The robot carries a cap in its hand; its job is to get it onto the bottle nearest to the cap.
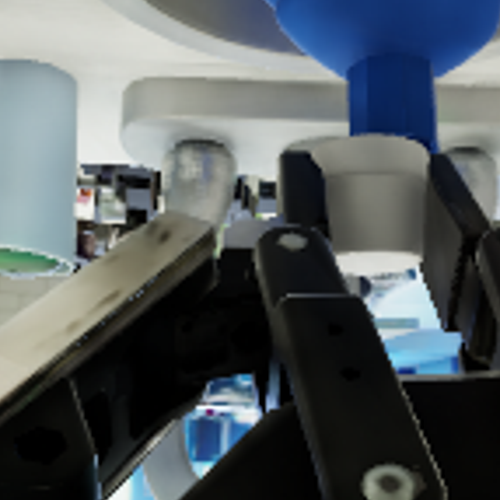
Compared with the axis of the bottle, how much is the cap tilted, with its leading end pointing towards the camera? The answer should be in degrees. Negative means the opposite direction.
-2
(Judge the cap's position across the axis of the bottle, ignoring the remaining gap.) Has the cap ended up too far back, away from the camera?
No
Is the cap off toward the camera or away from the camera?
toward the camera
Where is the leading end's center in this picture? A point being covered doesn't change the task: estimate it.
x=367, y=157
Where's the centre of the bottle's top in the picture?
x=394, y=150
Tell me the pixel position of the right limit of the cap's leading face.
x=428, y=154
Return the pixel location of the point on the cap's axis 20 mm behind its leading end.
x=370, y=249
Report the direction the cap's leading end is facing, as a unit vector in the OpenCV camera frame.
[0.05, -0.90, 0.43]
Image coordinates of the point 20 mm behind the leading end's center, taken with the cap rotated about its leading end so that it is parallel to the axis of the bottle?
x=369, y=250
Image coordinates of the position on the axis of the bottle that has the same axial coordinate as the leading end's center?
x=395, y=165
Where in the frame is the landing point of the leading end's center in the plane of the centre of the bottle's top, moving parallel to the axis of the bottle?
x=367, y=142
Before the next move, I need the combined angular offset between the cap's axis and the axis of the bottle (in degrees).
2°
